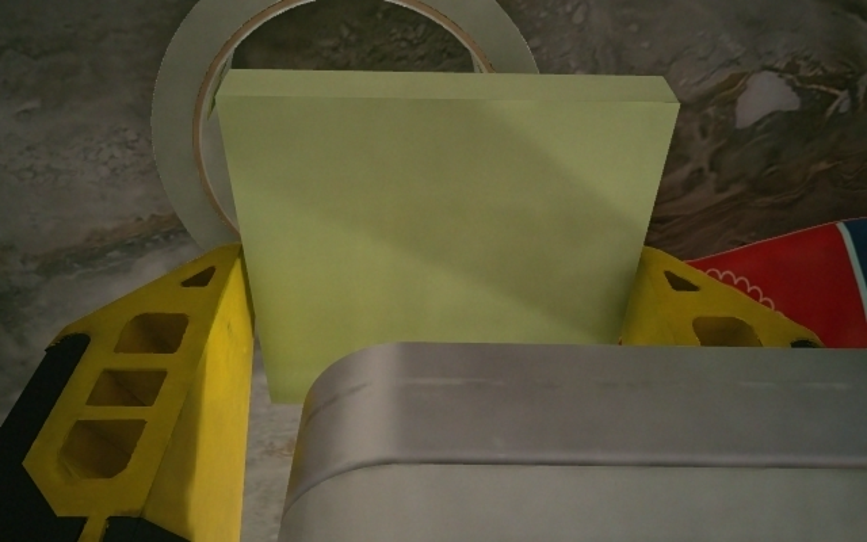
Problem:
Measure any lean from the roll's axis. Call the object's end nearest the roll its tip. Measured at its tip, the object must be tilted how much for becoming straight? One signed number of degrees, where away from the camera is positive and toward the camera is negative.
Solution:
+7°

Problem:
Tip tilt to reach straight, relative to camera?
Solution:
7° away from the camera.

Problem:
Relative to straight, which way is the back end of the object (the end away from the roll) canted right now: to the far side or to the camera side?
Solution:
Far side

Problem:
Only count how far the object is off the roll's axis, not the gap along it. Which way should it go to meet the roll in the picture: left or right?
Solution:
Left

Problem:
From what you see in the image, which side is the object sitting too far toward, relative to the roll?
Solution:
The right

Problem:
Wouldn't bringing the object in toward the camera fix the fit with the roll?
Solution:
Yes

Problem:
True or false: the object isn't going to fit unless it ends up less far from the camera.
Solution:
True

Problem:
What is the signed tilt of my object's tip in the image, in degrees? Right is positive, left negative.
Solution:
6°
